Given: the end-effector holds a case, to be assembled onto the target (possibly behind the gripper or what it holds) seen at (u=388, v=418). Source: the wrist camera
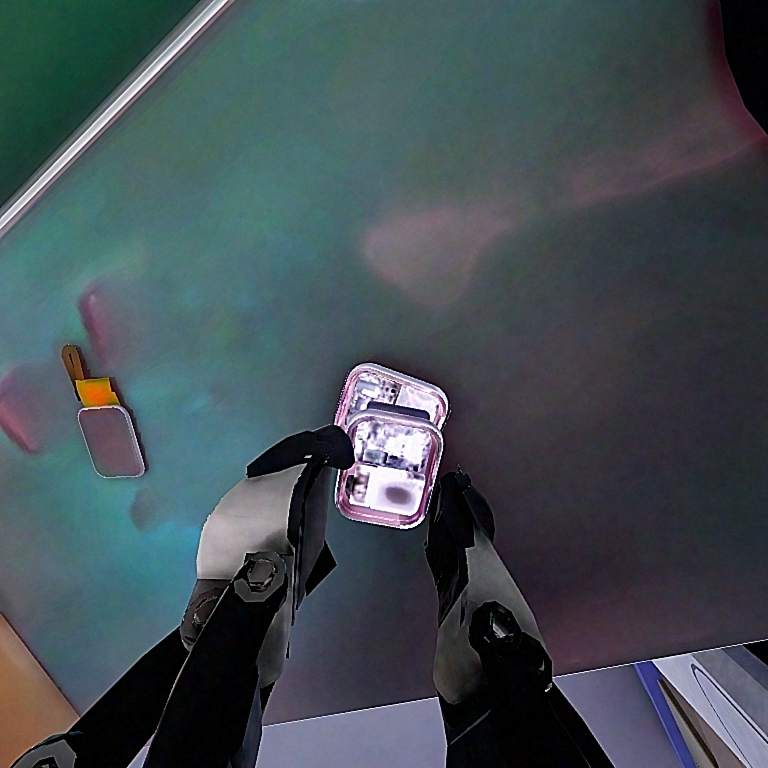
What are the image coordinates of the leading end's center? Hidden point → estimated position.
(387, 459)

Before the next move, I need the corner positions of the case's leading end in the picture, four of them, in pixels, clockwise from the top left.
(358, 397), (439, 412), (413, 516), (340, 503)

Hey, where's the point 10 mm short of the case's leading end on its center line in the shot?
(387, 471)

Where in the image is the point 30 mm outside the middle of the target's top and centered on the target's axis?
(374, 448)

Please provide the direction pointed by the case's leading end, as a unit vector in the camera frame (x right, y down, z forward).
[0.02, -0.21, 0.98]

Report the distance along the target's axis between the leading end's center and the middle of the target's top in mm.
4.0 mm

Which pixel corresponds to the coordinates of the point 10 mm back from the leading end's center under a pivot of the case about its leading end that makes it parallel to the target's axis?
(383, 471)

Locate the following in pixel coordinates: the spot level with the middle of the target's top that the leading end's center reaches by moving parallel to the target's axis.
(388, 455)

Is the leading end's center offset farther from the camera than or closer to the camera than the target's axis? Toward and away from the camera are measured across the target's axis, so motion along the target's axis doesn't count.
farther

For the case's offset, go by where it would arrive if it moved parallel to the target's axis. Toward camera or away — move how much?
15.8 mm toward the camera.

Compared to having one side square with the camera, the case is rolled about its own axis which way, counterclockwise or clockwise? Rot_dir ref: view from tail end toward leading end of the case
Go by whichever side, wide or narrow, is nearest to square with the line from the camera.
clockwise

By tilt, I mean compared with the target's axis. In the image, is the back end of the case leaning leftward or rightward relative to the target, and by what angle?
Rightward, 8°
